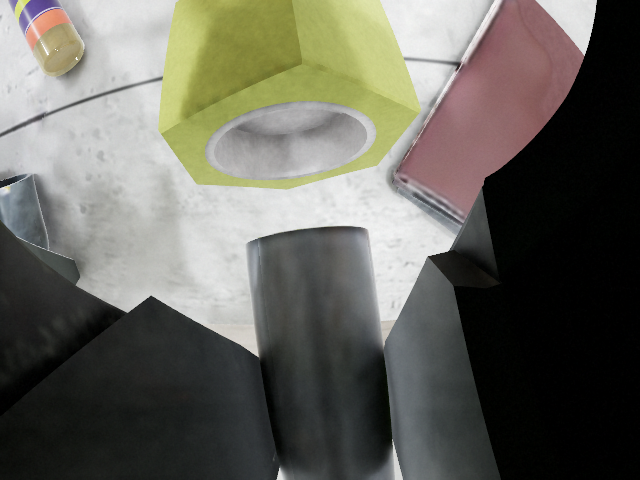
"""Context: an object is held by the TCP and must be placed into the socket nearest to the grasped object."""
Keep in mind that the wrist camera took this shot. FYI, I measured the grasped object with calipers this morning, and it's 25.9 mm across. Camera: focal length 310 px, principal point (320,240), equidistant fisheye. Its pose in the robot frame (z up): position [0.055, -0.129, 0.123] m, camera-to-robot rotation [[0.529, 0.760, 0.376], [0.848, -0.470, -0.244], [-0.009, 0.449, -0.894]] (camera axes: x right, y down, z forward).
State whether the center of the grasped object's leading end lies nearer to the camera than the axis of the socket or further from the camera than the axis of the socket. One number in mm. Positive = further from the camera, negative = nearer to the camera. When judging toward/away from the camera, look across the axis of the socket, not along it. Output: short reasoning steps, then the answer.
Leading end at (306,238), socket at (291,149)
Gap along the axis ≈ 14.8 mm
Pushed straight in, it lands at (297,172)
Its miss has a component of 23.3 px further from the camera
Scale that way ≈ 1.91 px/mm
Offset = 23.3 / 1.91 = 12.2 mm
=> 12.2
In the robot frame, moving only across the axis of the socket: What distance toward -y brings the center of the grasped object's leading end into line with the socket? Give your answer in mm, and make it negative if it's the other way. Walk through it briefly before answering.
Move to the right ≈ -0.6 mm, along [0.43, 0.89, -0.11]
Move further from the camera ≈ -12.2 mm, along [0.47, -0.33, -0.82]
y: -0.6 × 0.89 + -12.2 × -0.33 = 3.5 mm
=> -3.5
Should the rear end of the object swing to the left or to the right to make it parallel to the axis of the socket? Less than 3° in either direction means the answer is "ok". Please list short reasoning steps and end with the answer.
Leading end at (306,238)
50 mm back along its center line: (335,455)
If it were straight, that would be at (340,455)
The difference has a component of 4.3 px to the left
At about 4.43 px/mm, that's 4.3 / 4.43 = 1.0 mm
Its rear end leans asin(1.0 / 50) = 1° that way, so its leading end points to the right
=> ok
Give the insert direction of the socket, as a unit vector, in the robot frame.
[-0.77, 0.30, -0.56]
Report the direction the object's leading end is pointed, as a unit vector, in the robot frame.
[-0.76, 0.32, -0.56]
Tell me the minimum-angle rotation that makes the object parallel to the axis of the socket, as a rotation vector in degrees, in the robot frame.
[-1, 0, 1]
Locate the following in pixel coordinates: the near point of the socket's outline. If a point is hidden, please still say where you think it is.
(285,108)
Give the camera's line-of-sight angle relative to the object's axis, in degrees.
82
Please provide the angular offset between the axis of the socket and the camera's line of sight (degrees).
65
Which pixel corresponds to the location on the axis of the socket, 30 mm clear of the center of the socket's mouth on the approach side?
(315,317)
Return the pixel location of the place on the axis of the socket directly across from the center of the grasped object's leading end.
(302,228)
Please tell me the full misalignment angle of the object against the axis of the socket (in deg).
1
